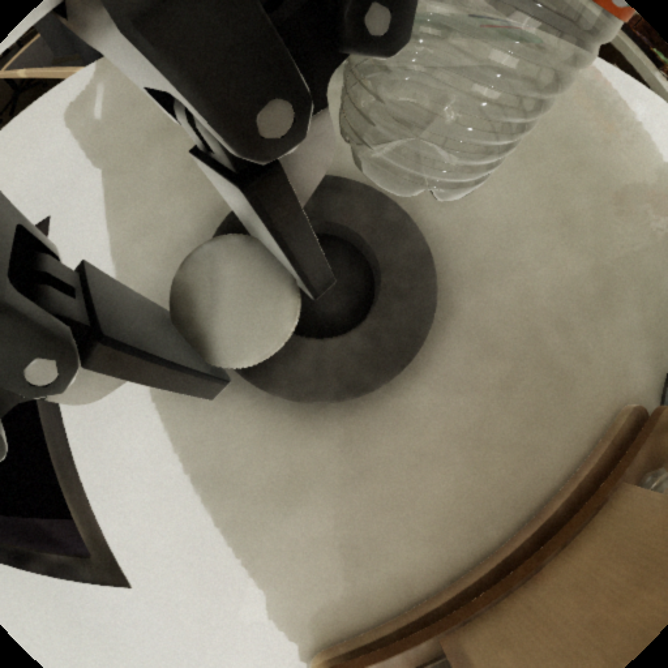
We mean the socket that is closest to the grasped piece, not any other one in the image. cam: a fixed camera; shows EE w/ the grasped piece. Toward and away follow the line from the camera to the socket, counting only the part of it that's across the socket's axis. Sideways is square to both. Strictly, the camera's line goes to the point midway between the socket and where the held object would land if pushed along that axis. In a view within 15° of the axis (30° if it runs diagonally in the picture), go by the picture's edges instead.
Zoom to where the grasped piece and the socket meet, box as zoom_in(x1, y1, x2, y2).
zoom_in(80, 180, 470, 570)
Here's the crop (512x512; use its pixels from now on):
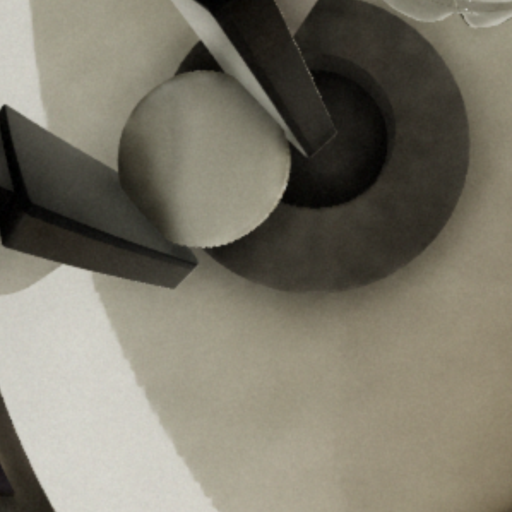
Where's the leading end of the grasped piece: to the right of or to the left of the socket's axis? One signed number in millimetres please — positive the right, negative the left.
-21.9
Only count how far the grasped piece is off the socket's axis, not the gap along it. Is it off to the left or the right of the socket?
left
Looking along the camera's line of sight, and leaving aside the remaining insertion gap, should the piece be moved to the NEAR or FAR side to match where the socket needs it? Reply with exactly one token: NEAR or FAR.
FAR
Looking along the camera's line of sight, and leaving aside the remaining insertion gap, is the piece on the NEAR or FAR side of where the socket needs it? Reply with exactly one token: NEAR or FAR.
NEAR
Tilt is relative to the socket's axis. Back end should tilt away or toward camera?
away
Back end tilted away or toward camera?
toward
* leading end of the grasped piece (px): (214, 161)
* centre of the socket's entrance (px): (314, 126)
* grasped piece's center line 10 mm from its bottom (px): (202, 159)
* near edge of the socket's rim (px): (346, 202)
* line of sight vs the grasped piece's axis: 12°
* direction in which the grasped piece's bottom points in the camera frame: [-0.10, -0.05, 0.99]
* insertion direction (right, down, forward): [-0.07, 0.11, 0.99]
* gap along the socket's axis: 5.6 mm
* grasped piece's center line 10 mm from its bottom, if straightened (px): (201, 149)
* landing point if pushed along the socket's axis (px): (220, 167)
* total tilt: 9°
